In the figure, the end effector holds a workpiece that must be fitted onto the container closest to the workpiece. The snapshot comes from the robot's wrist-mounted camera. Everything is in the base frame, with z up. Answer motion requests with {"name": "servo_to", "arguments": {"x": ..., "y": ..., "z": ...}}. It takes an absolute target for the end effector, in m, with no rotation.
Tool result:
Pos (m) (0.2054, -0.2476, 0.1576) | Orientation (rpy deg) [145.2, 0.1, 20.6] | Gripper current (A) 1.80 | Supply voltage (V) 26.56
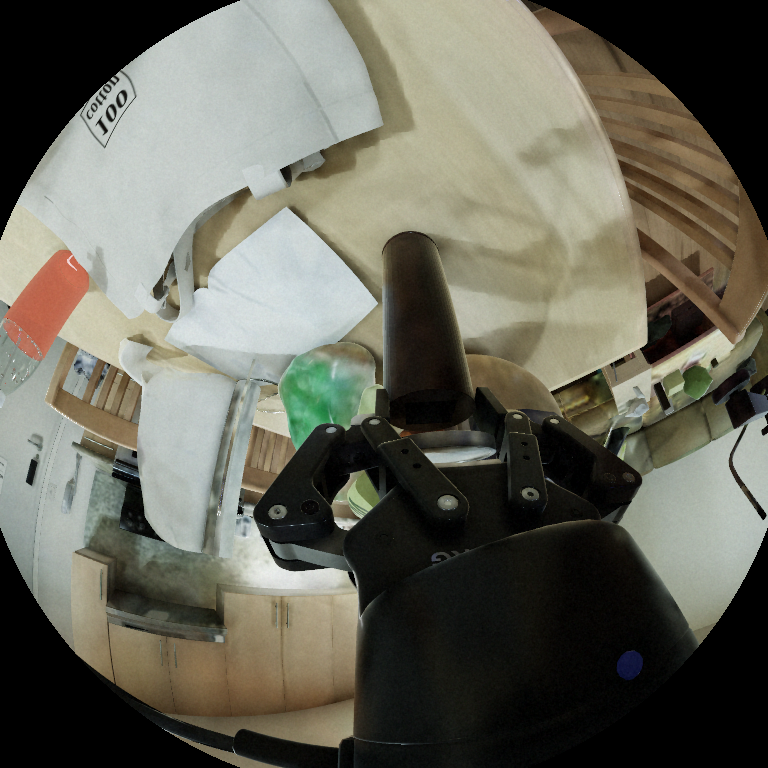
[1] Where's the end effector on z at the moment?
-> 0.1576 m
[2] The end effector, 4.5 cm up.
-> {"name": "servo_to", "arguments": {"x": 0.2054, "y": -0.2476, "z": 0.2026}}
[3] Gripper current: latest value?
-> 1.80 A
